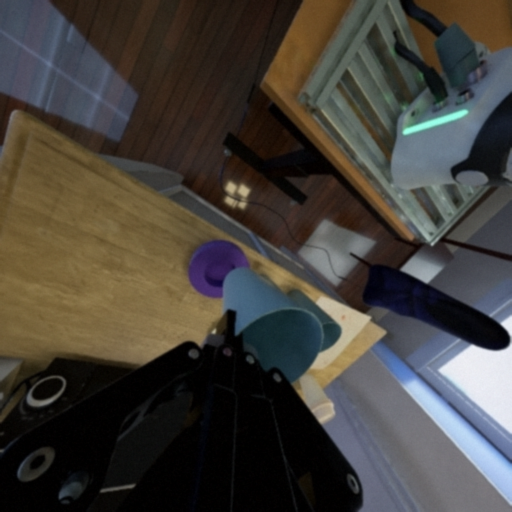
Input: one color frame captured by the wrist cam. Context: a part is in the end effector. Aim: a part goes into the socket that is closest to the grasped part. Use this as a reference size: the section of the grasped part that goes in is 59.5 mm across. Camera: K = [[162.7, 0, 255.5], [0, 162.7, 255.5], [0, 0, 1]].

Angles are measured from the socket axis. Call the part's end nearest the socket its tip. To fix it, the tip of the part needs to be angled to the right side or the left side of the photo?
It needs to be angled to the right side.
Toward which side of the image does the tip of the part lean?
Left
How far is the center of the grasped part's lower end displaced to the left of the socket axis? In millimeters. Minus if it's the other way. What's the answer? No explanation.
-30.4
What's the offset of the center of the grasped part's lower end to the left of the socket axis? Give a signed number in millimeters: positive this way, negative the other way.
-30.4
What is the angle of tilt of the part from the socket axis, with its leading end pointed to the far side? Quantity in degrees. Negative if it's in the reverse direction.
7
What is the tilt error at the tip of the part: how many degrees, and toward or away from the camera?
7° away from the camera
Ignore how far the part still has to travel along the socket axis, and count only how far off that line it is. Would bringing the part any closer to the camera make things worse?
Yes
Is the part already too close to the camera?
Yes
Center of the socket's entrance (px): x=220, y=274
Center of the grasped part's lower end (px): x=241, y=283
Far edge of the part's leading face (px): x=243, y=297
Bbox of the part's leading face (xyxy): [223, 266, 257, 298]
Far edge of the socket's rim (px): x=223, y=287
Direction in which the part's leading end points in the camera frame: [-0.31, -0.30, 0.90]
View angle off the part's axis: 30°
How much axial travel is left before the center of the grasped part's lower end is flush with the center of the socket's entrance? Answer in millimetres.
Hard to tell from this far: probably 45 to 78 mm. A closer look would help.
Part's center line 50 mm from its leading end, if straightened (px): x=247, y=306
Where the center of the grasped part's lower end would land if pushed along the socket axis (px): x=235, y=261
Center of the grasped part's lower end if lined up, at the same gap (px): x=222, y=298
